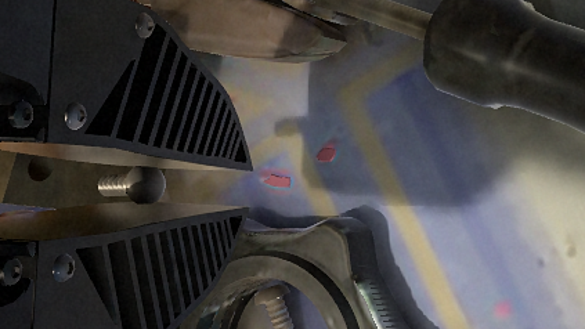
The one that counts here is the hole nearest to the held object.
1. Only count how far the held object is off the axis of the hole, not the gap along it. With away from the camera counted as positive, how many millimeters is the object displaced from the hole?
-0.9 mm
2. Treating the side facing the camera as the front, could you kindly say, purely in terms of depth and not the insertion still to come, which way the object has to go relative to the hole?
Toward the back
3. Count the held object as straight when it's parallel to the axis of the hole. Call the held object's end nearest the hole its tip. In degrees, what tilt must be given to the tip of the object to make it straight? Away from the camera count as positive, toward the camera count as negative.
-12°
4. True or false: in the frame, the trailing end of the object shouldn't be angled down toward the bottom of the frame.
False
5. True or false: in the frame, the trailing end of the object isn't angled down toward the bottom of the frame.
True
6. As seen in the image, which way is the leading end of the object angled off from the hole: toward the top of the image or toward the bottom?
bottom
